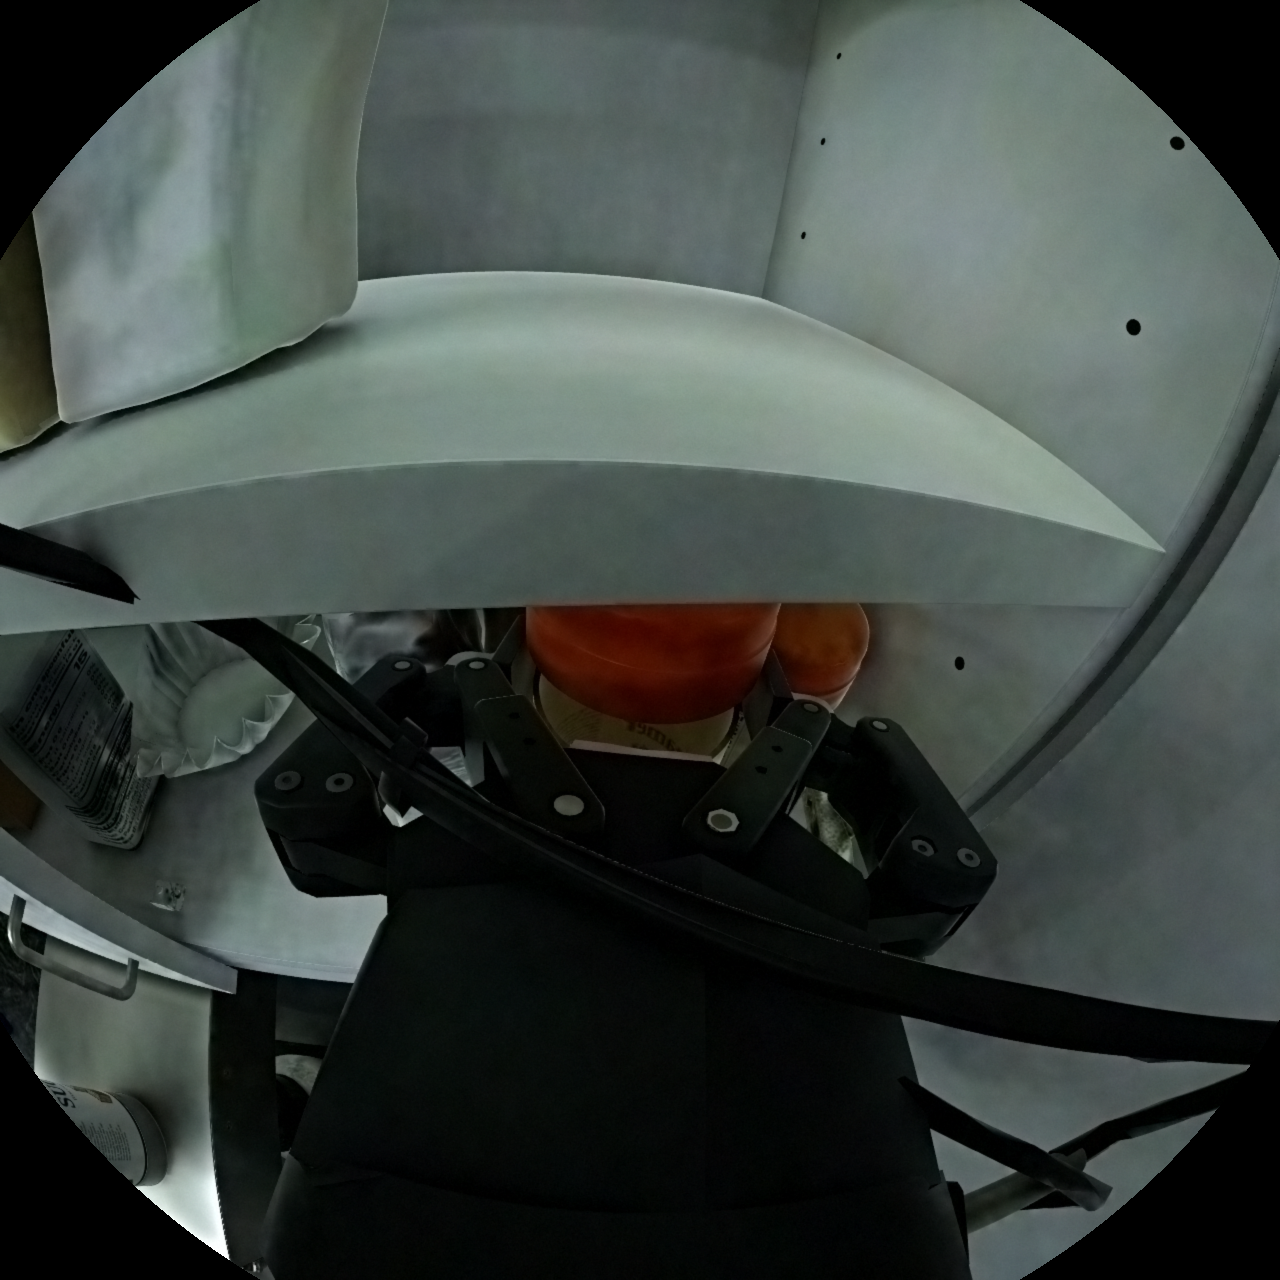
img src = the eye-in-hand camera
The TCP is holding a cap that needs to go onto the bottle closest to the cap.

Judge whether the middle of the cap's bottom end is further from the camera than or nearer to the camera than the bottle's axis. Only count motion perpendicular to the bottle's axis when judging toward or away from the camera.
Further
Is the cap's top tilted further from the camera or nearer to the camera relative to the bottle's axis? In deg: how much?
Further, 7 degrees
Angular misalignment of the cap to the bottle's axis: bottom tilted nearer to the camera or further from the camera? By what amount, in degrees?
Nearer, 7 degrees
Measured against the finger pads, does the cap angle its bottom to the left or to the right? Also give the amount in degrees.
Left, 1 degree
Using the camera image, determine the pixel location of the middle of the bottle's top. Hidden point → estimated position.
(637, 686)
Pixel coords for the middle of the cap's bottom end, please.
(645, 636)
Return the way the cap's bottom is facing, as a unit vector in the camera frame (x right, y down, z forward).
[-0.14, 0.79, 0.60]
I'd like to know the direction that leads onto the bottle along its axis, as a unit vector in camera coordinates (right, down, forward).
[-0.13, 0.71, 0.69]
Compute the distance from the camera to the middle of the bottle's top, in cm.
16.7 cm
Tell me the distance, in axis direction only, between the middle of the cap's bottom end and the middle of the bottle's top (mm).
16.3 mm
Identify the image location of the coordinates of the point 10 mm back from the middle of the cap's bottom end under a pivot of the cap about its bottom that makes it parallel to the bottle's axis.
(649, 612)
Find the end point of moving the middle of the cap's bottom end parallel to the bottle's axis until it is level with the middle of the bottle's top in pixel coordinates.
(638, 671)
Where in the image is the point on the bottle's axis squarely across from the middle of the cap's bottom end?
(644, 652)
